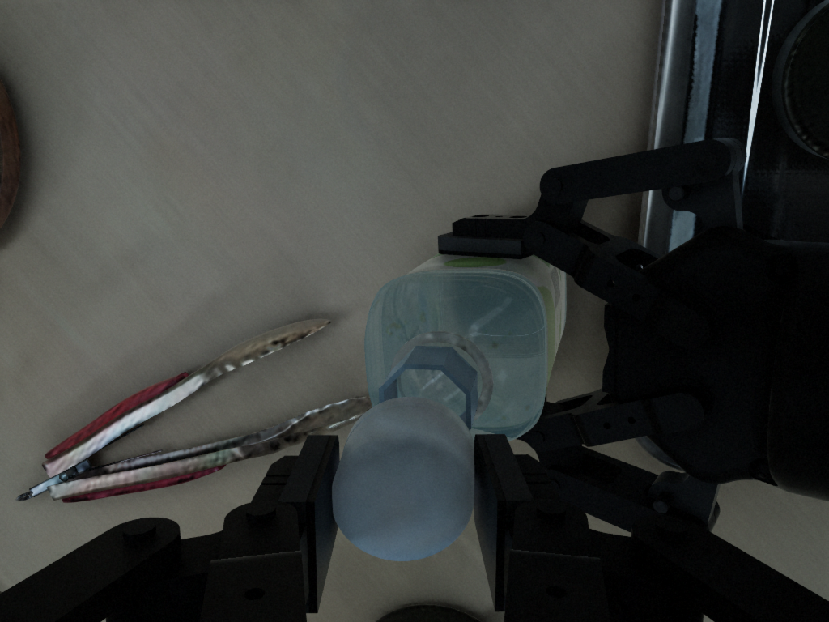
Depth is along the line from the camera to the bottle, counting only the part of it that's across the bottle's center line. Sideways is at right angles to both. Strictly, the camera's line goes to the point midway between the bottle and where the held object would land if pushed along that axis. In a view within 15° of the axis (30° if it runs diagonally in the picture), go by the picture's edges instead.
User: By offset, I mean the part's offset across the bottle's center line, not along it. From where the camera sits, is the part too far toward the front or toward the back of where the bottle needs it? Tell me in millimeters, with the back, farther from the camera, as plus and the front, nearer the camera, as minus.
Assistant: +3 mm
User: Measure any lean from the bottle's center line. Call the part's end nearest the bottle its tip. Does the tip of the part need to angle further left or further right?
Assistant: Further right
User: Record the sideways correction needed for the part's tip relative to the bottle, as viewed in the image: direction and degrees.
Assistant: Right, 11.9°
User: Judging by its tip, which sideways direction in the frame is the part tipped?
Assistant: Left
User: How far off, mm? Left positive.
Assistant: -1 mm
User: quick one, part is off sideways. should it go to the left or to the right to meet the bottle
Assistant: to the left
